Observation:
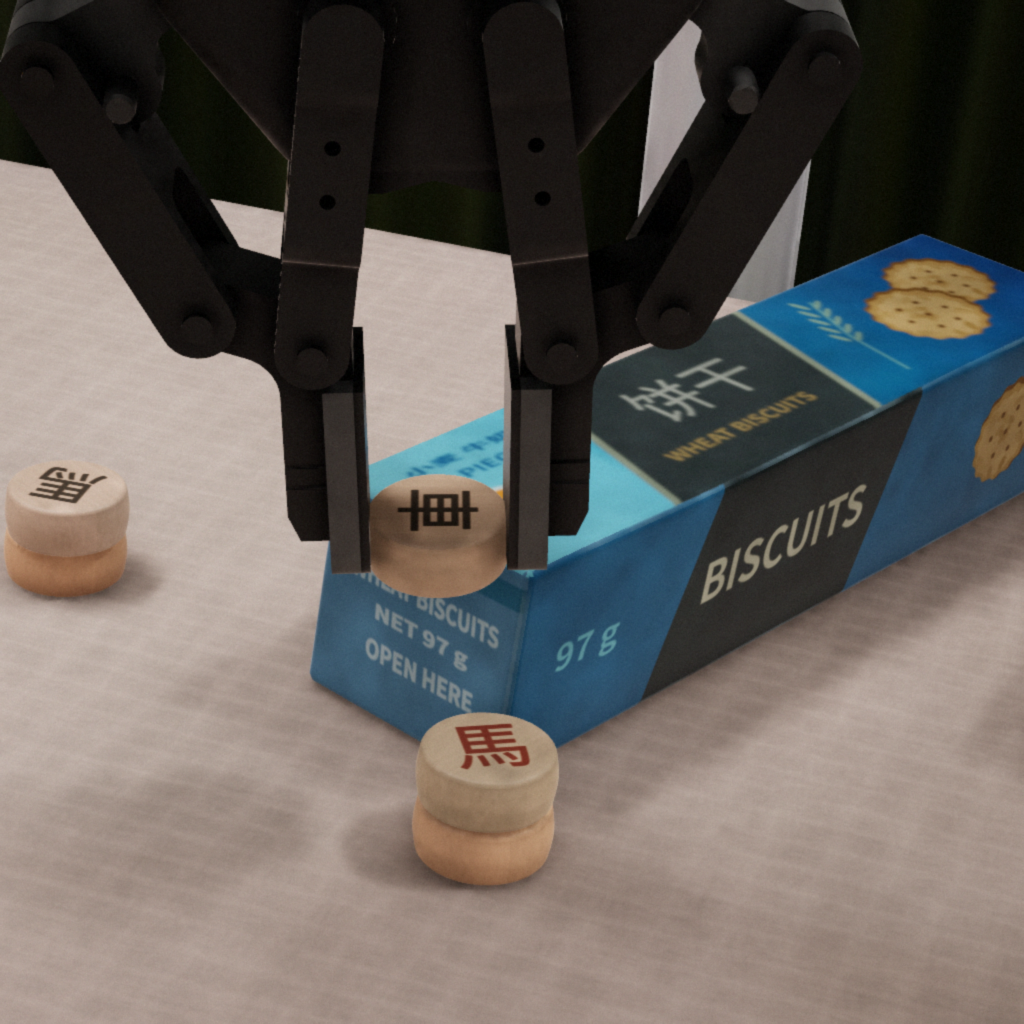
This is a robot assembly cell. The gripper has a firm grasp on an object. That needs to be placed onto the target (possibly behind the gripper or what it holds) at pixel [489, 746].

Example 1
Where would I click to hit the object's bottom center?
[437, 560]

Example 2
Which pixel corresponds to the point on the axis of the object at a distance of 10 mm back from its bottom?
[437, 512]

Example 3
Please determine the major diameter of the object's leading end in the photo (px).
141

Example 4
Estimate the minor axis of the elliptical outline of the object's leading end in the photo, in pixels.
79

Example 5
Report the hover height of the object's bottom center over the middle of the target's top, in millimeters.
31.0

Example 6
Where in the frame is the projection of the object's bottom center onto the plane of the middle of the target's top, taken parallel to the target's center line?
[428, 711]

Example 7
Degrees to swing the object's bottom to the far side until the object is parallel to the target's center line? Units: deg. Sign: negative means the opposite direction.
-6

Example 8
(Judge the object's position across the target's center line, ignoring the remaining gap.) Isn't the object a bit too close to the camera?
No

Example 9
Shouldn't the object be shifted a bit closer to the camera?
Yes

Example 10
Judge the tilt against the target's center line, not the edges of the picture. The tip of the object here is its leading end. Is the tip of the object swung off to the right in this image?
Yes.

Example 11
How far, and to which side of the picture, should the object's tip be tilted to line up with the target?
3° to the left
